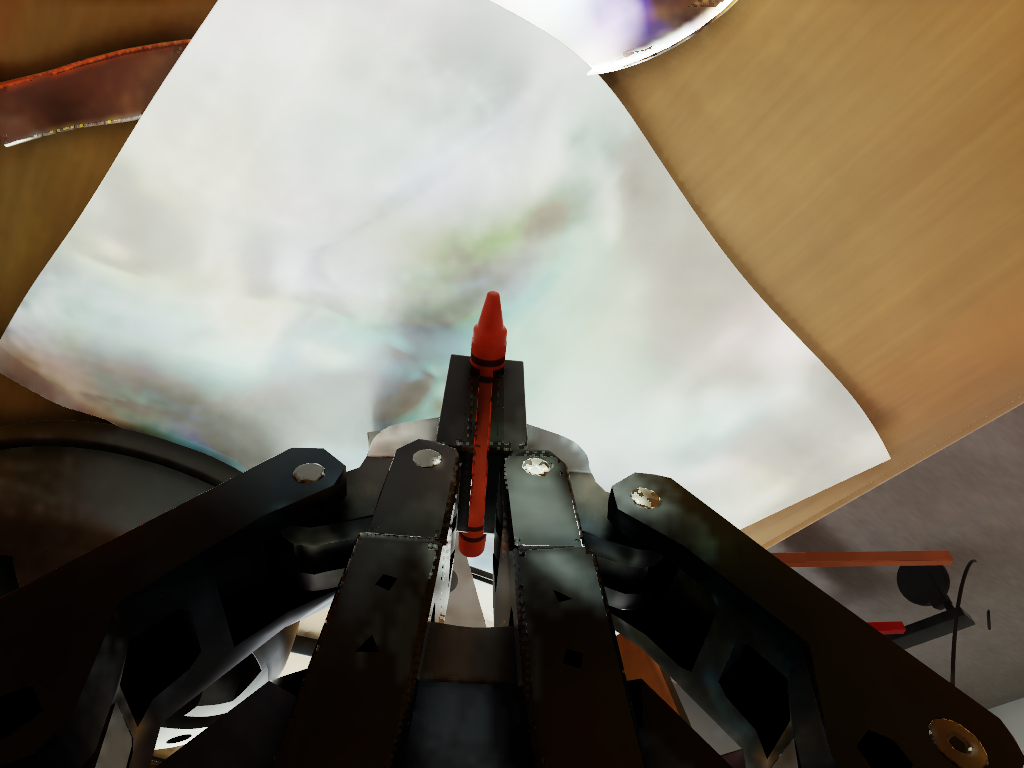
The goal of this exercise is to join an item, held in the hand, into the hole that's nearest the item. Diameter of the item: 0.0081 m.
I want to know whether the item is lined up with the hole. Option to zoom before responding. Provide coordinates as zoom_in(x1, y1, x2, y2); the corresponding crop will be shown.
zoom_in(360, 450, 540, 630)
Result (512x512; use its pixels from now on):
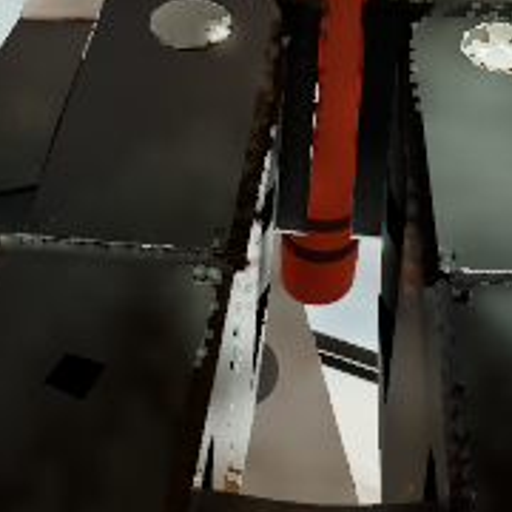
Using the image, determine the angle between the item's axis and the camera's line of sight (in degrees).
41 deg
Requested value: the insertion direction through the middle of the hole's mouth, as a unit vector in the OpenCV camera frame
[-0.10, 0.77, 0.63]
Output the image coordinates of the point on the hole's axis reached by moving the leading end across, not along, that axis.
(238, 273)
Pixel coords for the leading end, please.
(317, 278)
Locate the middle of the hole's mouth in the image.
(235, 370)
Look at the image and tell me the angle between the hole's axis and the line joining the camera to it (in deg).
32 deg
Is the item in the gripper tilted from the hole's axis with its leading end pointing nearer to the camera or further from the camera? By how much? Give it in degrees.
nearer, 6 deg
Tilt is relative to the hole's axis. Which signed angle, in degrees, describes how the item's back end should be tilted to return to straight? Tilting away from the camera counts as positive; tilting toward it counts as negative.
-6°
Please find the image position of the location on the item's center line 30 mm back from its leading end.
(335, 62)
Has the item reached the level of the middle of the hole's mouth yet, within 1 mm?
no
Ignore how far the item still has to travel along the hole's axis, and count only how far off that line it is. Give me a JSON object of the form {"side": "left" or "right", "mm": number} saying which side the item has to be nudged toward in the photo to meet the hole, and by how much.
{"side": "left", "mm": 8}
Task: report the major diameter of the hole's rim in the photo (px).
88 px
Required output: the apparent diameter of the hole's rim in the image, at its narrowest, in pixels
78 px
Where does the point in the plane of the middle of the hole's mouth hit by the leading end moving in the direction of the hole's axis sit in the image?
(308, 375)
